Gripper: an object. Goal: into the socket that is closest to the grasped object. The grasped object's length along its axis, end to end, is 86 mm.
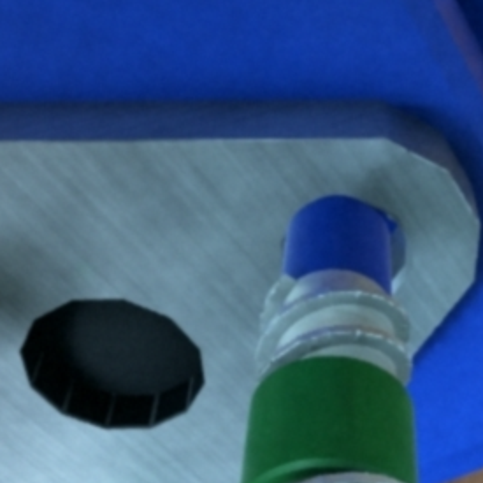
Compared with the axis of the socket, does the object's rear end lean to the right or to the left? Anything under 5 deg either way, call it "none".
none

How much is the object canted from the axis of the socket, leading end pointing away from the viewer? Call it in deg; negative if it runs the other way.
-1

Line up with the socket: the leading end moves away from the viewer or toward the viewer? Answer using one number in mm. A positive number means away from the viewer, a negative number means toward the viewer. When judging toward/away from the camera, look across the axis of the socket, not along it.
14.5

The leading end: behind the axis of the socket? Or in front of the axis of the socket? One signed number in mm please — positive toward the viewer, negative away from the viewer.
14.5

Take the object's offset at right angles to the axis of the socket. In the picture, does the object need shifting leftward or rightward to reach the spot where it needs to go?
It needs shifting rightward.

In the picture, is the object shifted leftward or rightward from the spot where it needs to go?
It's shifted leftward.
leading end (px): (338, 228)
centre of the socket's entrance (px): (347, 255)
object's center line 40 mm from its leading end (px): (331, 420)
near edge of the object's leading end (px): (337, 190)
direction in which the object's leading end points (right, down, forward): [-0.01, -0.65, 0.76]
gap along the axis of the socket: 12.8 mm
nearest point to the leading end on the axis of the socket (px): (348, 301)
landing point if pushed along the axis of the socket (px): (338, 185)
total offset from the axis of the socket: 14.5 mm
